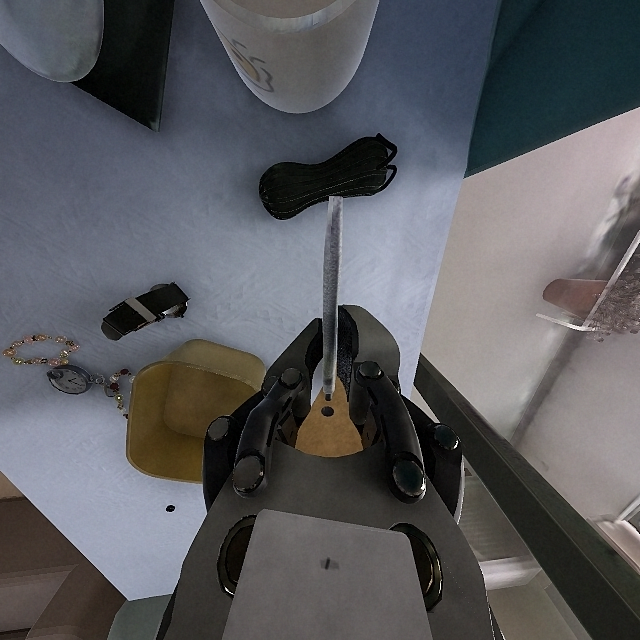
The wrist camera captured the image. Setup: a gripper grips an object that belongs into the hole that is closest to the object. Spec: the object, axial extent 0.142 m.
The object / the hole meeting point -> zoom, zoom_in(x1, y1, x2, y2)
zoom_in(280, 340, 380, 440)
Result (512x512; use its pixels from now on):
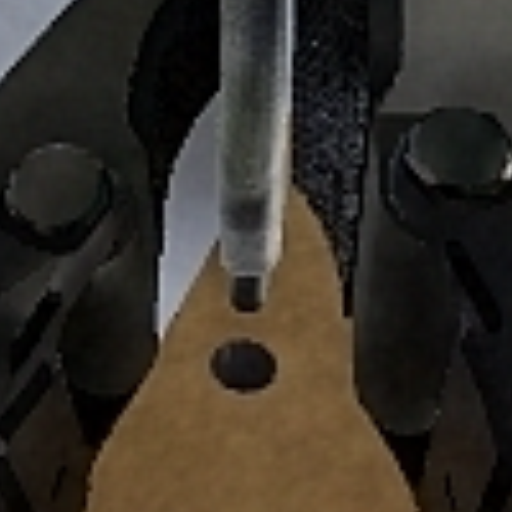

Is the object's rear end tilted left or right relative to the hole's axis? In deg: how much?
1° left

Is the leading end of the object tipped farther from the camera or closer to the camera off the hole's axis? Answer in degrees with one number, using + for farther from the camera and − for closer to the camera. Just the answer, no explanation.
9

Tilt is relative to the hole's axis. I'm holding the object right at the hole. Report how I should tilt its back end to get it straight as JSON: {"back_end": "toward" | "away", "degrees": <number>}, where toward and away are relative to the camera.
{"back_end": "away", "degrees": 9}

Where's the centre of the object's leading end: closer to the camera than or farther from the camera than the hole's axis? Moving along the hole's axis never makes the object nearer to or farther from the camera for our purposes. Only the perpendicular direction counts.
farther

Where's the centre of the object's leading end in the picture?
[247, 297]

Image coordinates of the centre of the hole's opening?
[244, 365]

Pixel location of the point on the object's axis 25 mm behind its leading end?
[251, 187]

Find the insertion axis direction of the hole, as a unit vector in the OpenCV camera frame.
[-0.04, 0.92, 0.38]

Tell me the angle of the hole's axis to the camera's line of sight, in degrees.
44

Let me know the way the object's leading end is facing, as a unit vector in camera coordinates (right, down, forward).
[0.00, 0.85, 0.52]

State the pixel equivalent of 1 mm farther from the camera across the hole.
4.9

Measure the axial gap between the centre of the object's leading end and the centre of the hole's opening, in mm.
10.7

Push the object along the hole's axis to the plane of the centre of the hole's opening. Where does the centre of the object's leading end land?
[243, 347]

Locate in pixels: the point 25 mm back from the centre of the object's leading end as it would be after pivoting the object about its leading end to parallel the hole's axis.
[256, 169]
